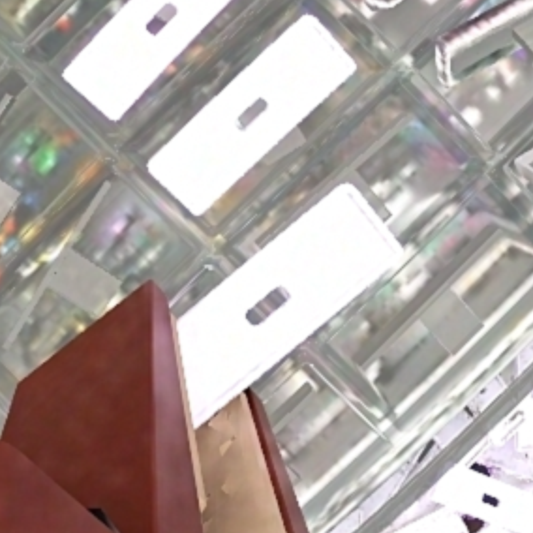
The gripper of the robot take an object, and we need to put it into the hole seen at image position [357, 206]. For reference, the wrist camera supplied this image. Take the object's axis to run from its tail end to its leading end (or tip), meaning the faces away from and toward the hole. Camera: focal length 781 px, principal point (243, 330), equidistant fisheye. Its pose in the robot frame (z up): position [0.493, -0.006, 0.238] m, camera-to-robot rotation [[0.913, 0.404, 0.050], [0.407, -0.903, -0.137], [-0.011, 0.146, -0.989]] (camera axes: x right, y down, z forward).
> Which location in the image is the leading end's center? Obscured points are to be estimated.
(266, 305)

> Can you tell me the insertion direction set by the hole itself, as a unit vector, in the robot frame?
[0.00, 0.00, -1.00]

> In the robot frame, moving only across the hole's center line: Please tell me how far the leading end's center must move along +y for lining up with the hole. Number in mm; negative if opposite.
18.1

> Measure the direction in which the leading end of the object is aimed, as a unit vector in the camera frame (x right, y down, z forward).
[-0.08, -0.16, 0.98]

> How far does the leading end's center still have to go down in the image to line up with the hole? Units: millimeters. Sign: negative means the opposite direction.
-13.2

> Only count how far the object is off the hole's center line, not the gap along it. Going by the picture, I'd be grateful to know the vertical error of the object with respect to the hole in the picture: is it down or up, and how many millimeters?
Down, 13.2 mm

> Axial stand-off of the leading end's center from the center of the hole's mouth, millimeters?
Hard to tell from nearly end-on: probably 18 to 32 mm. A look from the side would help.

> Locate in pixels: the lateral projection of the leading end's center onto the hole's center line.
(383, 203)

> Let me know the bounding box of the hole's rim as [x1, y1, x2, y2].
[219, 71, 490, 342]

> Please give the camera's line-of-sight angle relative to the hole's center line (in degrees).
8°

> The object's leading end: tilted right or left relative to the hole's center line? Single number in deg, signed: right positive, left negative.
-5

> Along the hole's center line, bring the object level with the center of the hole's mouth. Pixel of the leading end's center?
(263, 287)

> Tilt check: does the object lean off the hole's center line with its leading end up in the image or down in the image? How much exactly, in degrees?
up, 1°

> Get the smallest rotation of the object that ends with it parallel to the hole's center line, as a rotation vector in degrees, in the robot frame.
[1, -5, 0]

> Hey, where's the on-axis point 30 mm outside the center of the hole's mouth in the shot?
(390, 203)

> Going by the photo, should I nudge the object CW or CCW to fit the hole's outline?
Nudge it 5° CCW.
